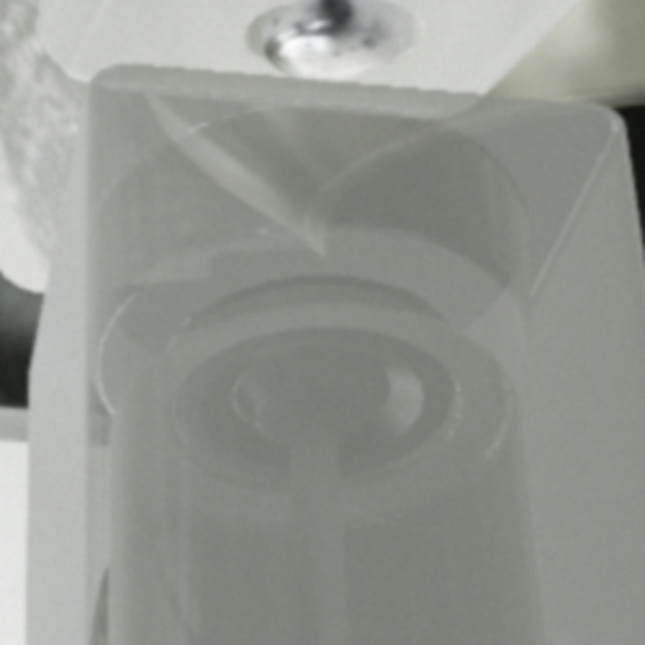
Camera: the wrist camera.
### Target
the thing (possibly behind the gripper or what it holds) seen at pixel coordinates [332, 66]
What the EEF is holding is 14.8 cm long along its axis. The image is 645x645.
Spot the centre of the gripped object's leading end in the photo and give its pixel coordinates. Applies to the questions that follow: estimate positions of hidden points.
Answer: (302, 254)

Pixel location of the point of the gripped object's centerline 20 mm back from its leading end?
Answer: (312, 430)

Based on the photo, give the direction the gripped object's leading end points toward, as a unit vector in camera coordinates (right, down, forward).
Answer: [0.03, -0.88, 0.47]

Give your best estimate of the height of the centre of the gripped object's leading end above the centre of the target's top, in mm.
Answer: 16

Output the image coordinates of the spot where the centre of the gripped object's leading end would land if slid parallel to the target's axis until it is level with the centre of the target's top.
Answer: (304, 95)

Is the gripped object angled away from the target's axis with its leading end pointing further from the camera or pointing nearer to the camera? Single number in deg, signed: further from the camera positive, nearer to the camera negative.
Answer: 21

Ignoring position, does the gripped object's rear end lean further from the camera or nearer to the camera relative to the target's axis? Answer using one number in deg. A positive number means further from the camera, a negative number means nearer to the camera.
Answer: -21

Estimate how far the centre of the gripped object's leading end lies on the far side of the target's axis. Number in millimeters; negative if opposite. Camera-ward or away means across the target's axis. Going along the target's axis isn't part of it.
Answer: 7

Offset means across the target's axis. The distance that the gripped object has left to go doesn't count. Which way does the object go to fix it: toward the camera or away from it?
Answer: Toward the camera, 7 mm.

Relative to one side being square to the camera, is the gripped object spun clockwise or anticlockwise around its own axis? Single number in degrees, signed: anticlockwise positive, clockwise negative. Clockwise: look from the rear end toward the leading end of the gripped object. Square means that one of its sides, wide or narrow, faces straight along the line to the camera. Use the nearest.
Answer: -15

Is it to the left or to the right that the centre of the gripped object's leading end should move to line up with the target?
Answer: Right

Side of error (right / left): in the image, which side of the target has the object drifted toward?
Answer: Left

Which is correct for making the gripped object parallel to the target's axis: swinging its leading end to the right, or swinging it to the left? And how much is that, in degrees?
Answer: 3° right

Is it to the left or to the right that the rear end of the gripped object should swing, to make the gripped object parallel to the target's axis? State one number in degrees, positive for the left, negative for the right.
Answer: 3
